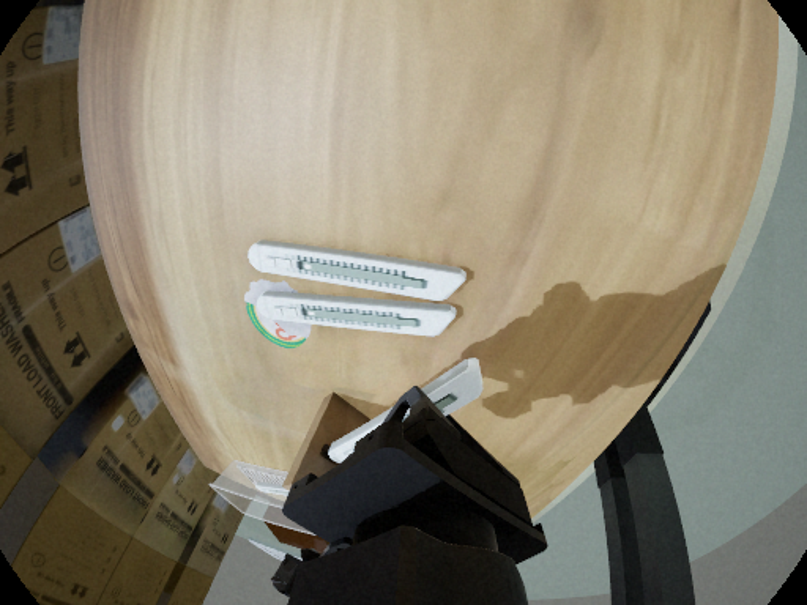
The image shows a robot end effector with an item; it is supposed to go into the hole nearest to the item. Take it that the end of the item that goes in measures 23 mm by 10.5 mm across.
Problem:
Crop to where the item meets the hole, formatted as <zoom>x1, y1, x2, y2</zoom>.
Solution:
<zoom>240, 390, 400, 550</zoom>
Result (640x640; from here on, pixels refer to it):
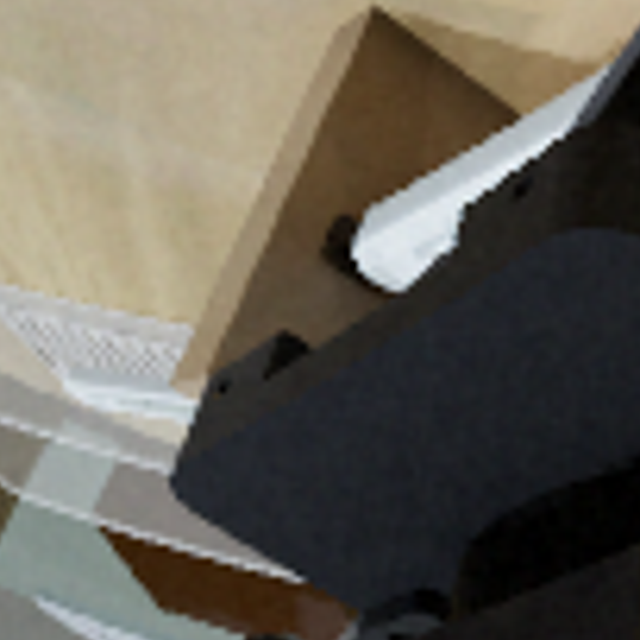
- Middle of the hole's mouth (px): (374,263)
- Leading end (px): (383,263)
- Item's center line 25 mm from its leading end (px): (449,229)
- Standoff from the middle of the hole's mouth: 0.61 cm
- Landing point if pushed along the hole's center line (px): (367,269)

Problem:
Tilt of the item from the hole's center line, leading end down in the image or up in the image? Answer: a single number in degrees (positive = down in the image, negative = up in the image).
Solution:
4
